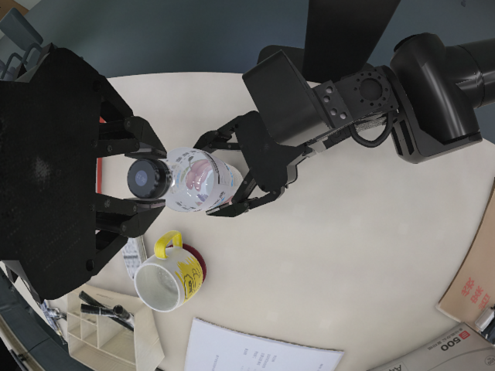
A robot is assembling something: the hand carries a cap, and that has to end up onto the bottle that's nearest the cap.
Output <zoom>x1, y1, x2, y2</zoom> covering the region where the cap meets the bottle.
<zoom>110, 130, 210, 230</zoom>
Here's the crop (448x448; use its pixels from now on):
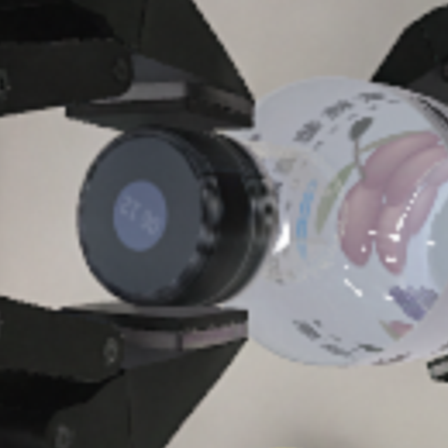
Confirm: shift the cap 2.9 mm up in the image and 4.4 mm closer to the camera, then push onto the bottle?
Yes. It's already straight, so go ahead.
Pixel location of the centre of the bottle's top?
(233, 206)
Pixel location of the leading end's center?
(205, 219)
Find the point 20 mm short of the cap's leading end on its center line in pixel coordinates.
(140, 214)
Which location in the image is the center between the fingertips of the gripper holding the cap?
(185, 218)
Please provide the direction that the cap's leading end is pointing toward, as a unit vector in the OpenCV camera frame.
[0.16, 0.01, 0.99]
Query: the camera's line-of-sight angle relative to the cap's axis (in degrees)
33.4 degrees
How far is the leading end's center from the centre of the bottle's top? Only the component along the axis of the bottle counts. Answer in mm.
2.2 mm
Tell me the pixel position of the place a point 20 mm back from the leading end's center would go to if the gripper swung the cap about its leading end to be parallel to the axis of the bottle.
(141, 212)
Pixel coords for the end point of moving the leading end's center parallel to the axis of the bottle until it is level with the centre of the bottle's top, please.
(212, 219)
